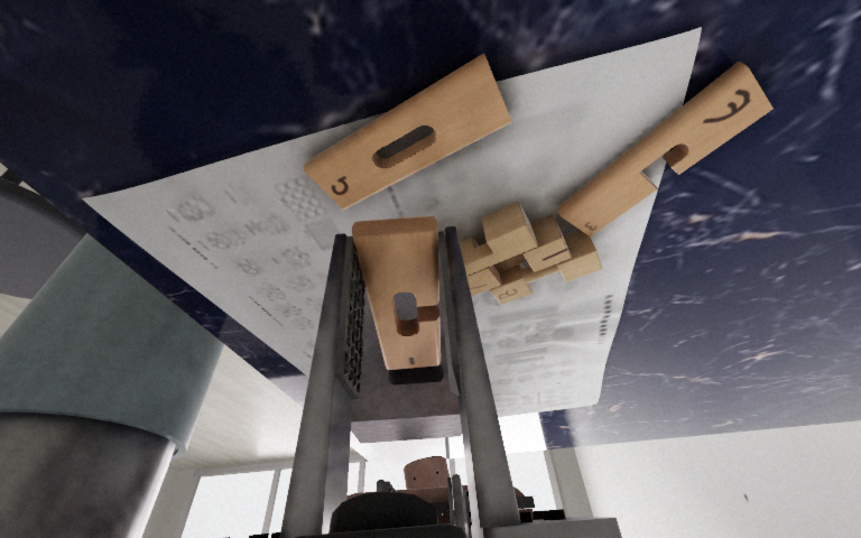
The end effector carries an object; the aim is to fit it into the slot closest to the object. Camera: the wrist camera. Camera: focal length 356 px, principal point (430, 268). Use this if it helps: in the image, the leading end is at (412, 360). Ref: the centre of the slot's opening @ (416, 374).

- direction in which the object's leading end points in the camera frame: [0.03, 0.70, 0.72]
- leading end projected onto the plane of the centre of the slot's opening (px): (415, 374)
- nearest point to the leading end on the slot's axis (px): (413, 360)
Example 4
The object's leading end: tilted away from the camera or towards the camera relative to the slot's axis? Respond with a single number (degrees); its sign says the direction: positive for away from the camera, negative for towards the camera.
-3.4
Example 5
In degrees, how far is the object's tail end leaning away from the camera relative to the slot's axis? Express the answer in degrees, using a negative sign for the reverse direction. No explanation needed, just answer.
+3.4
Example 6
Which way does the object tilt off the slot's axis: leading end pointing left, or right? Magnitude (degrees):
2.0° left
